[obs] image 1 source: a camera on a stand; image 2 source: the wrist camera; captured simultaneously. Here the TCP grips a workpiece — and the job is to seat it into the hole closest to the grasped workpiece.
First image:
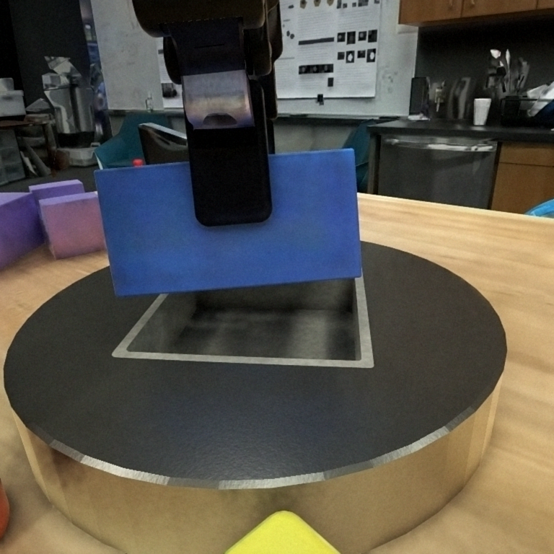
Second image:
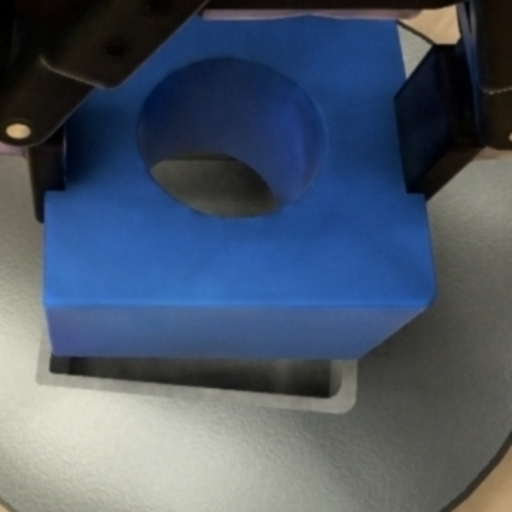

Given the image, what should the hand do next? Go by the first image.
Tilt the workpiece's back end 2 deg right and 11 deg toward the camera, pivoting on its leading end. Twist it 7 deg clockwise, as seen from its back end. Shift the workpiece 3 mm right and 2 mm toward the camera. Then push it straight in.
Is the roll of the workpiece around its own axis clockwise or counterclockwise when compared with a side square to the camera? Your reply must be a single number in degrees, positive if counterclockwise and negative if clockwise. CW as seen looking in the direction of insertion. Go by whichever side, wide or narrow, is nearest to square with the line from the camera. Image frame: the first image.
-6
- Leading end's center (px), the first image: (246, 264)
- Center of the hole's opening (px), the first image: (258, 301)
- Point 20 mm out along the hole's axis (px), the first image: (255, 254)
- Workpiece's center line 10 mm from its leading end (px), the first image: (244, 238)
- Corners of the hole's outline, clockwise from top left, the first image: (192, 264), (354, 266), (362, 361), (122, 351)
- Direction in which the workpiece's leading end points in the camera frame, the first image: [0.09, 0.97, 0.21]
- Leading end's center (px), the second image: (202, 215)
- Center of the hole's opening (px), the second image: (198, 248)
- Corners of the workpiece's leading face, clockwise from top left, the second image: (58, 91), (335, 90), (370, 360), (51, 357)
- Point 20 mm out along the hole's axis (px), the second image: (195, 221)
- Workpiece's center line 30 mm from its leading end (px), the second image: (223, 154)
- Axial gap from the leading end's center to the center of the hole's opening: 15 mm
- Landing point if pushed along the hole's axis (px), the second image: (204, 236)
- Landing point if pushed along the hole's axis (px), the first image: (249, 300)
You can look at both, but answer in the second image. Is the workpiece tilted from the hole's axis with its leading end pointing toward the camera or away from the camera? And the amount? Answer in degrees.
Toward, 3 deg
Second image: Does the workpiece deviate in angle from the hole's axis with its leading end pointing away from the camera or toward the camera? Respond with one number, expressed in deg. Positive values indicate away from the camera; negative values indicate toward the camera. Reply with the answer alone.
-3
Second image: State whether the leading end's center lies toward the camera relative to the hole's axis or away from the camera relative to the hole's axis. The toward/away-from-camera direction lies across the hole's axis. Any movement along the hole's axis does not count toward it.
Away
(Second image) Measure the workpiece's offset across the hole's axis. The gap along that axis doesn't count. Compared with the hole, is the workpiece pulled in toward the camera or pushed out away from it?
Pushed out
